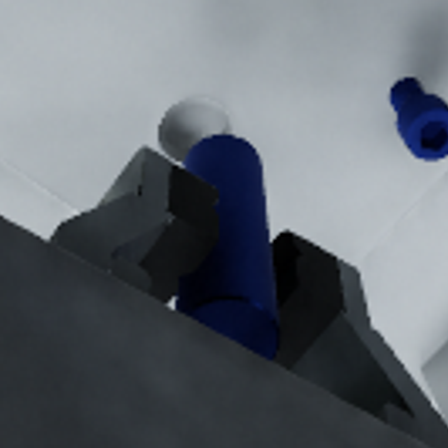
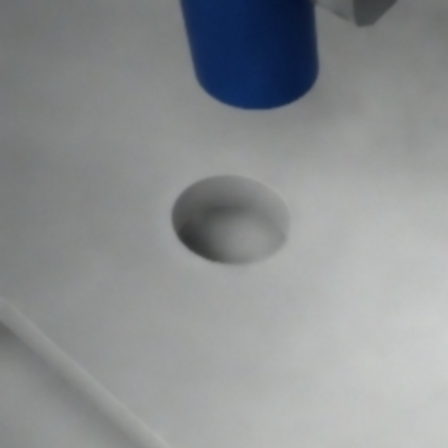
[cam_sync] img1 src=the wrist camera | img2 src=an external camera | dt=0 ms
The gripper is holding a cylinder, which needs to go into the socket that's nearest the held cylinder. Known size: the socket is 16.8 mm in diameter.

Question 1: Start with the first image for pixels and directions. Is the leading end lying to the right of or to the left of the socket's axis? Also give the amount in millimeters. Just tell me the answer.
Right, 3.8 mm

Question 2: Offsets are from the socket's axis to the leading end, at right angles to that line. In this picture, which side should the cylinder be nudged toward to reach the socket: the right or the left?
It should be nudged toward the left.

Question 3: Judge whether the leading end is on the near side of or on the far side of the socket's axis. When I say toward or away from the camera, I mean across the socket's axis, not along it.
Near side

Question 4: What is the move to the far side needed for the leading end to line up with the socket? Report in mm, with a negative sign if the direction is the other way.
4.3
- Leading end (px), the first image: [222, 168]
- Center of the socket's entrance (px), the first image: [195, 132]
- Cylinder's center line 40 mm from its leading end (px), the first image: [226, 301]
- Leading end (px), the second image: [257, 68]
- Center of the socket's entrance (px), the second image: [232, 217]
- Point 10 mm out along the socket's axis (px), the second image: [232, 173]
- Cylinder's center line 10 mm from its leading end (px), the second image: [249, 8]
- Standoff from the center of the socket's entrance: 25.5 mm
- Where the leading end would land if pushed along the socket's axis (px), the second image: [254, 194]
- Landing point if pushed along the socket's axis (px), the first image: [207, 111]

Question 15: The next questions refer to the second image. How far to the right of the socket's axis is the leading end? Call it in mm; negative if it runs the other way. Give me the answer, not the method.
3.2

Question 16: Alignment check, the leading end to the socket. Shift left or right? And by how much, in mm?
Left, 3.2 mm
